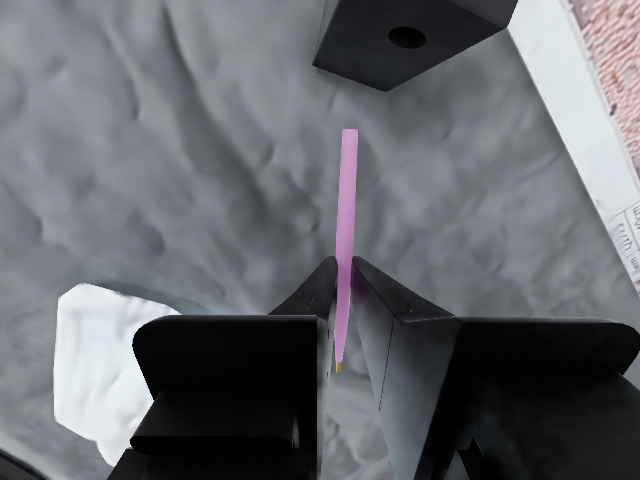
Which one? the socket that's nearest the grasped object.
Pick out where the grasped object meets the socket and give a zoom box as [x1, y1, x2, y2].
[190, 0, 520, 330]
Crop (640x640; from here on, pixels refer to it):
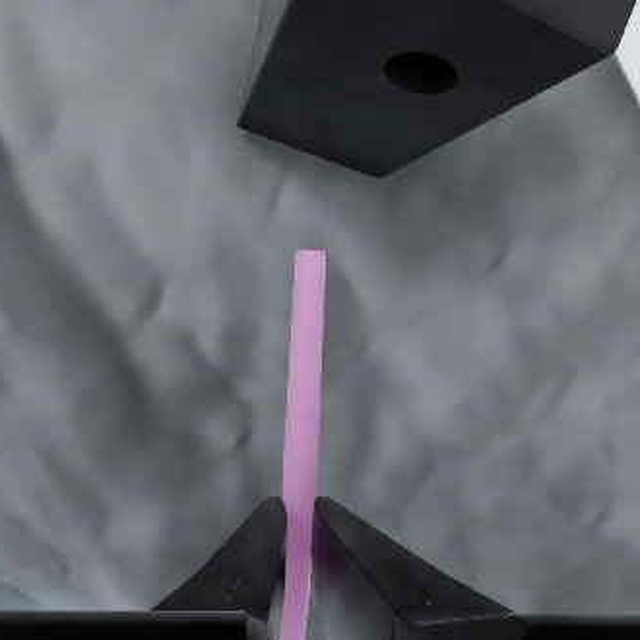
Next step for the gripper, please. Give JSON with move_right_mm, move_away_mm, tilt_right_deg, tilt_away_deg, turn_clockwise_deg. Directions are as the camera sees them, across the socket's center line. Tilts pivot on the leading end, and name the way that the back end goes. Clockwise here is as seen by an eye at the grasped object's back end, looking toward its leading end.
{"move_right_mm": 9.7, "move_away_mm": 1.9, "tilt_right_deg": -13, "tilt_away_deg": -9, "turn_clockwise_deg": 0}
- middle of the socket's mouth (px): [420, 74]
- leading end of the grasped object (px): [310, 250]
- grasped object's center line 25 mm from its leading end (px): [304, 388]
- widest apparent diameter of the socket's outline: 74 px
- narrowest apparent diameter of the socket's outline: 41 px
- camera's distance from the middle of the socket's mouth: 10.3 cm
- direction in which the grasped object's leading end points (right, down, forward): [0.00, -0.91, -0.41]
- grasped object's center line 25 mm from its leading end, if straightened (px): [274, 387]
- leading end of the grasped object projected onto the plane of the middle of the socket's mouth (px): [363, 54]
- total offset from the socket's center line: 9.9 mm
